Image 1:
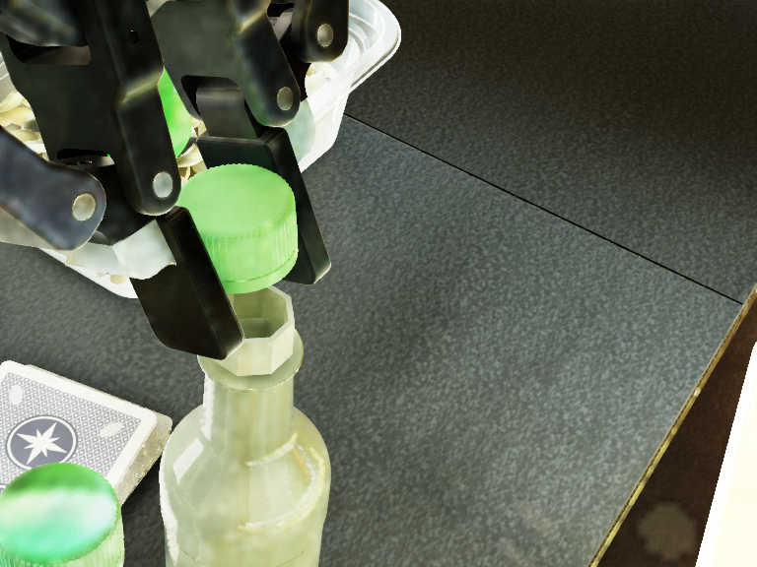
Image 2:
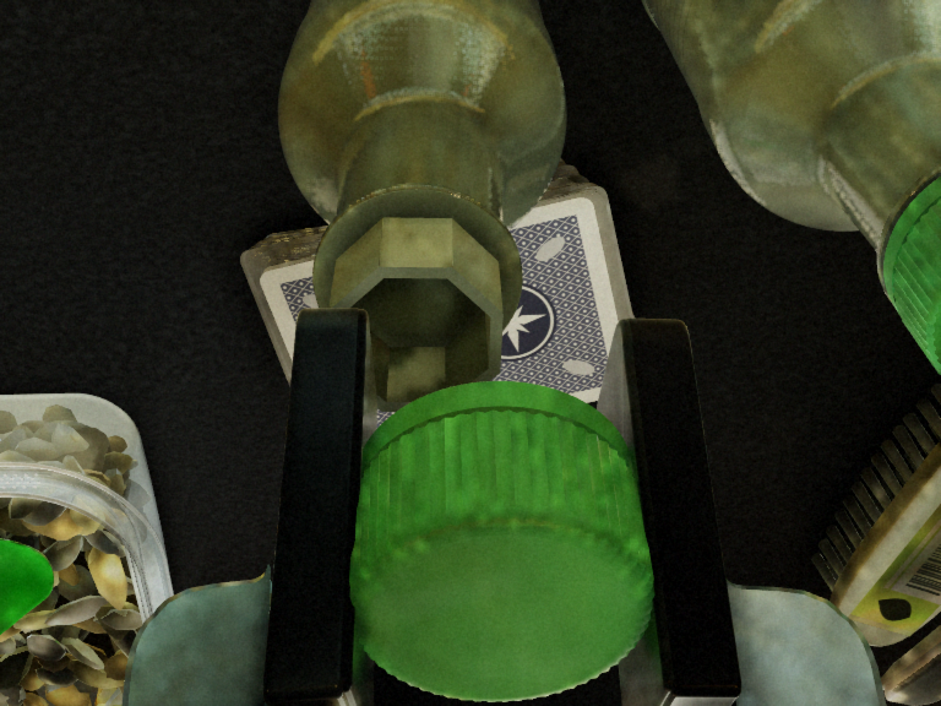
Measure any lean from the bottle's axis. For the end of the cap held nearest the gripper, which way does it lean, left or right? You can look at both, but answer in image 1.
left
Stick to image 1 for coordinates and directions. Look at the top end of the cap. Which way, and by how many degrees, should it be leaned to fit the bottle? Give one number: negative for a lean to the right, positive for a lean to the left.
-5°
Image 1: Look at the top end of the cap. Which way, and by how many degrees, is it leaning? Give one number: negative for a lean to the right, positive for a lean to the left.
+5°
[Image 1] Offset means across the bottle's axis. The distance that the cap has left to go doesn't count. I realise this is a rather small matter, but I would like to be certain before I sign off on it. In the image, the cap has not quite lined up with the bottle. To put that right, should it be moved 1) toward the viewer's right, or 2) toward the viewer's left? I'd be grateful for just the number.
1
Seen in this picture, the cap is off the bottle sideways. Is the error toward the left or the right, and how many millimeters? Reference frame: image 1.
Toward the left, 3 mm
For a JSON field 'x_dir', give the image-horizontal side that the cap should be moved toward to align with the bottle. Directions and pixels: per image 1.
right
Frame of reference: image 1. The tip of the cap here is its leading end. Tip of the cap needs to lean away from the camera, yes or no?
Yes
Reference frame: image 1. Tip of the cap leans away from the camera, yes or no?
No
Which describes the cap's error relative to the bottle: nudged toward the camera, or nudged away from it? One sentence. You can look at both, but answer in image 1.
It's nudged toward the camera.
